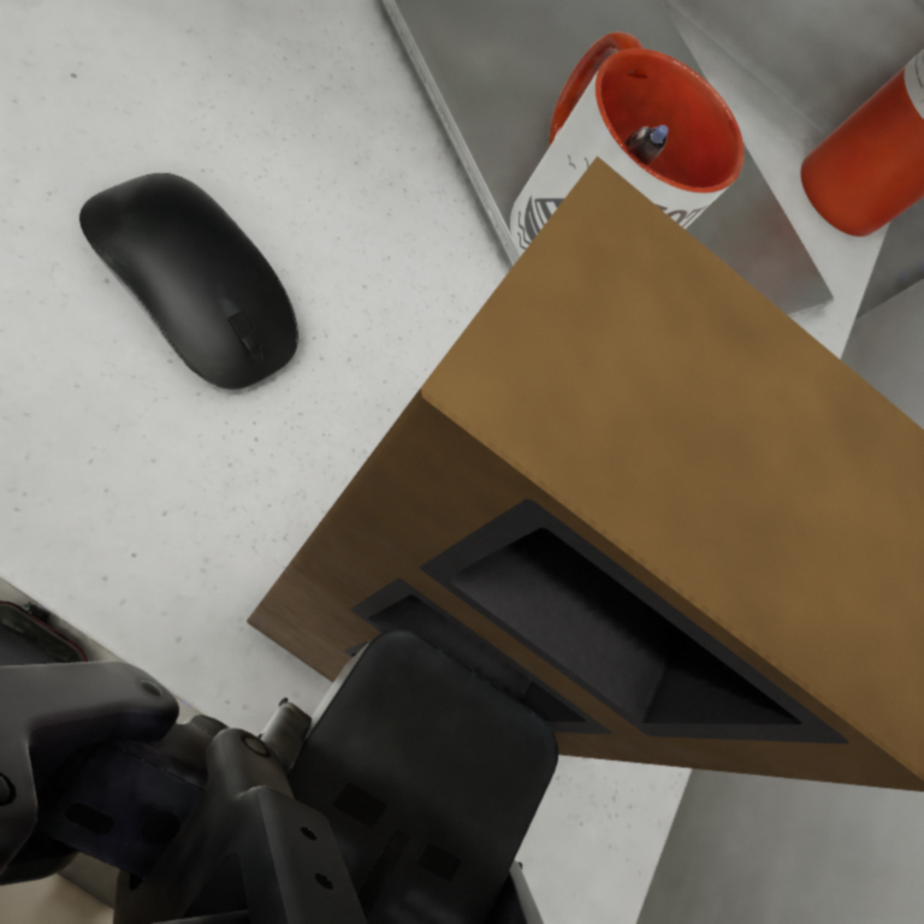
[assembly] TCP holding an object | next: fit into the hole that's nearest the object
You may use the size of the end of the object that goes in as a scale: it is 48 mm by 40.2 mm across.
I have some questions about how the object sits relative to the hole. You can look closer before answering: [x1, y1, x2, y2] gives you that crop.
[230, 474, 680, 924]
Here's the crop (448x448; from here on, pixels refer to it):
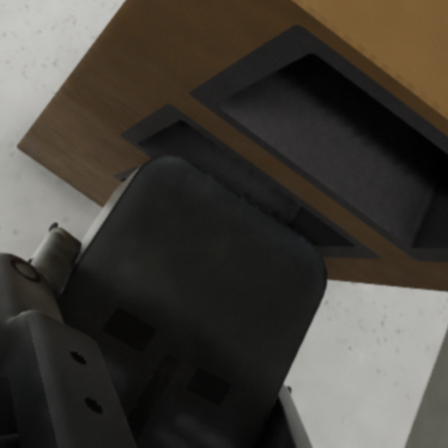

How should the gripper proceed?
Roll the object 5.3 deg clockwise, as seen from its rear end. Then push it straight in.

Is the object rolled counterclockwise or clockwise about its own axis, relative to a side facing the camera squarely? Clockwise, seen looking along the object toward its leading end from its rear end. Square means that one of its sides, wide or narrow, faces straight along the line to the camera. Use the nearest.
clockwise

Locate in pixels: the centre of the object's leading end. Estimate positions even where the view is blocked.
[226, 208]

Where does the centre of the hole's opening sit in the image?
[237, 190]

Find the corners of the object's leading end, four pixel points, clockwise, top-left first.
[143, 173], [176, 146], [328, 251], [267, 257]

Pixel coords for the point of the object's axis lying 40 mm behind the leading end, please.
[133, 372]

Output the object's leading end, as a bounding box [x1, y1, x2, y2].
[143, 146, 328, 257]

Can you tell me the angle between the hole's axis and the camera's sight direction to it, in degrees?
75.6 deg

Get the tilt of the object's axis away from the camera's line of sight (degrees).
77.0 deg

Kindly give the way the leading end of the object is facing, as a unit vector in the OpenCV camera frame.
[0.50, -0.73, 0.47]

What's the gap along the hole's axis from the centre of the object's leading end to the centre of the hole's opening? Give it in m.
0.0051 m

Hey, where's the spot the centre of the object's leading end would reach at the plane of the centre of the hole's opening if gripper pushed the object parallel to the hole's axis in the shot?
[237, 189]

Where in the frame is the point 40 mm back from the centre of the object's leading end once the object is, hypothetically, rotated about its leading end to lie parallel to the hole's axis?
[134, 373]

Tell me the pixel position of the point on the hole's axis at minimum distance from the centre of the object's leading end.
[226, 208]
